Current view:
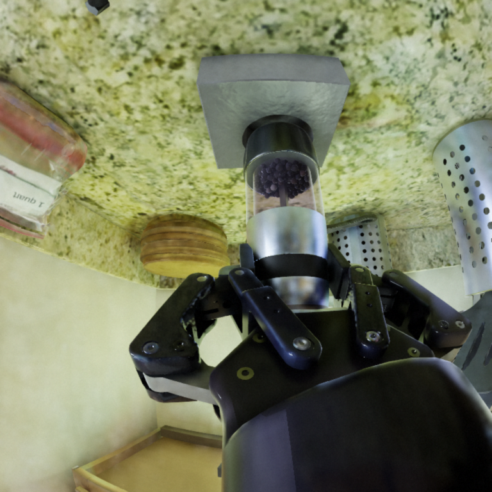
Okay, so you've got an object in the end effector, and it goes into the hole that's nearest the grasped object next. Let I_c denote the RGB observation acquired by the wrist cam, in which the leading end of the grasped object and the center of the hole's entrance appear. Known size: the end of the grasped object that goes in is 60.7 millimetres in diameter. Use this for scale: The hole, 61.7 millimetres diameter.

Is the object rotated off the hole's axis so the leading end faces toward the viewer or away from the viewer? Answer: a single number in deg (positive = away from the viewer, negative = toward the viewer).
+5

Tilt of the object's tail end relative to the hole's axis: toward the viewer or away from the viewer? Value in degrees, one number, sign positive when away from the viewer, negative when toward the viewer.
-5

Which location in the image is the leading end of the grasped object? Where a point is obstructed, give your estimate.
(278, 144)

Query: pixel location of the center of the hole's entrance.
(278, 139)

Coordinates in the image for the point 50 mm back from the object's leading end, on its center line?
(283, 191)

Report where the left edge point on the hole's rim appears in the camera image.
(242, 143)

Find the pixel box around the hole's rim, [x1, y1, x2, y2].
[241, 114, 313, 160]

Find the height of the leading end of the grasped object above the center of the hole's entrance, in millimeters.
3.1 mm

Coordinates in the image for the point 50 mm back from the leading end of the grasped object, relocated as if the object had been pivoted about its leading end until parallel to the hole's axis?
(283, 194)

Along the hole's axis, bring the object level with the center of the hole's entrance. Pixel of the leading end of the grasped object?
(278, 141)

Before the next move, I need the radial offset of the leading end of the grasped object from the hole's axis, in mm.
2.7 mm
